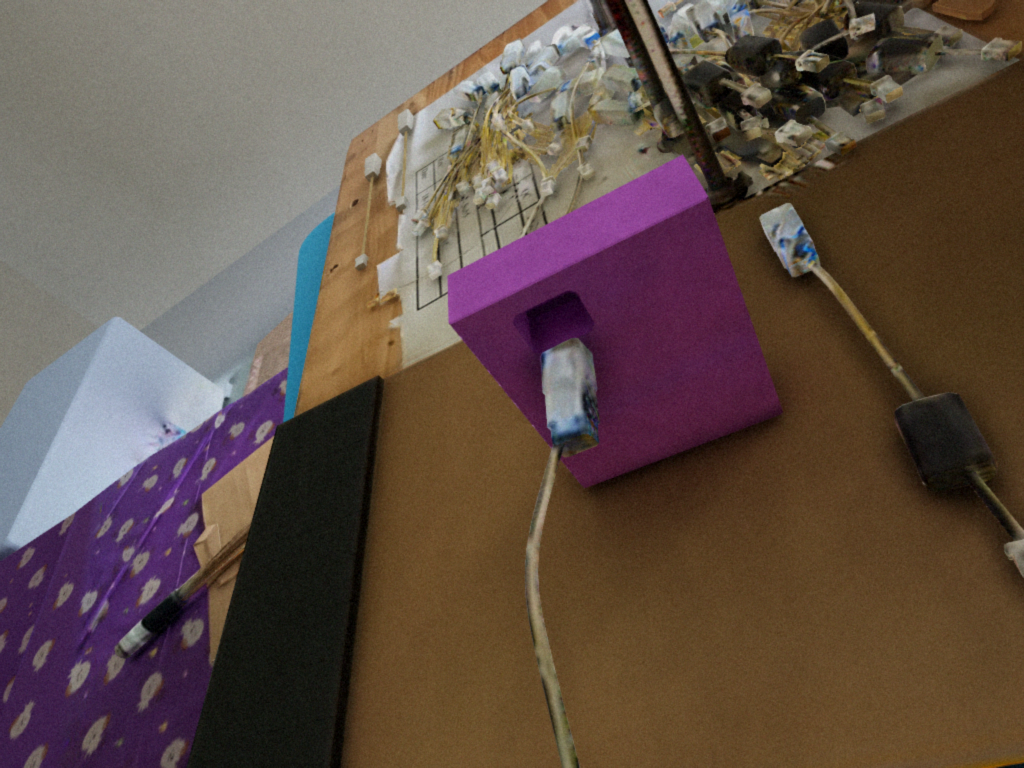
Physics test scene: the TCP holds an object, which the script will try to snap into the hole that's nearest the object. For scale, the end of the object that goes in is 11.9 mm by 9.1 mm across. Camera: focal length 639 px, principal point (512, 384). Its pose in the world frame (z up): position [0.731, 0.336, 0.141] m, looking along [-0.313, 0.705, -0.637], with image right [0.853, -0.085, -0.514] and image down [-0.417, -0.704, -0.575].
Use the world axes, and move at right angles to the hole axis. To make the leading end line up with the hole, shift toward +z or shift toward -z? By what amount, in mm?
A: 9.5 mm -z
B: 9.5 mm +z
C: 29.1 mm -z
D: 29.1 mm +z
B

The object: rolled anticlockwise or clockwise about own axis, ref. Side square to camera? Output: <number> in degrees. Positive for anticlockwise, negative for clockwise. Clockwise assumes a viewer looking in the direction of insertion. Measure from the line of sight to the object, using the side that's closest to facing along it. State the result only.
27

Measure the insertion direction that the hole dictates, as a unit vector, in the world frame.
[0.00, 1.00, 0.00]

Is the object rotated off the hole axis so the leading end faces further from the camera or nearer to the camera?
nearer

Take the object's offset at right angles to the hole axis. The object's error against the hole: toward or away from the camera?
Away

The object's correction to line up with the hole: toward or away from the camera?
Toward

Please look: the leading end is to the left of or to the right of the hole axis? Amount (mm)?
right, 1.4 mm

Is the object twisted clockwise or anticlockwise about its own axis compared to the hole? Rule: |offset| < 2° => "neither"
anticlockwise

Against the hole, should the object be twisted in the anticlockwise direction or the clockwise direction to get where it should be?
clockwise

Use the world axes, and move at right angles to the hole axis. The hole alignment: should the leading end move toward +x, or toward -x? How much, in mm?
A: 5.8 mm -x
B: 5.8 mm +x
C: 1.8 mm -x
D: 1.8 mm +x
D

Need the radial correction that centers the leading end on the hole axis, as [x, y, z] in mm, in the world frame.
[1.8, 0.0, 9.5]
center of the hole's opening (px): (554, 323)
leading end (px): (565, 352)
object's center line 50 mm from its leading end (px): (589, 524)
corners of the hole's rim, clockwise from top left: (509, 318), (573, 287), (597, 328), (536, 356)
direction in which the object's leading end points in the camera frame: [-0.04, -0.75, 0.66]
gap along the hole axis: 1.3 mm
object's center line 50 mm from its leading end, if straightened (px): (600, 515)
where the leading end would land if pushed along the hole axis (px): (565, 349)
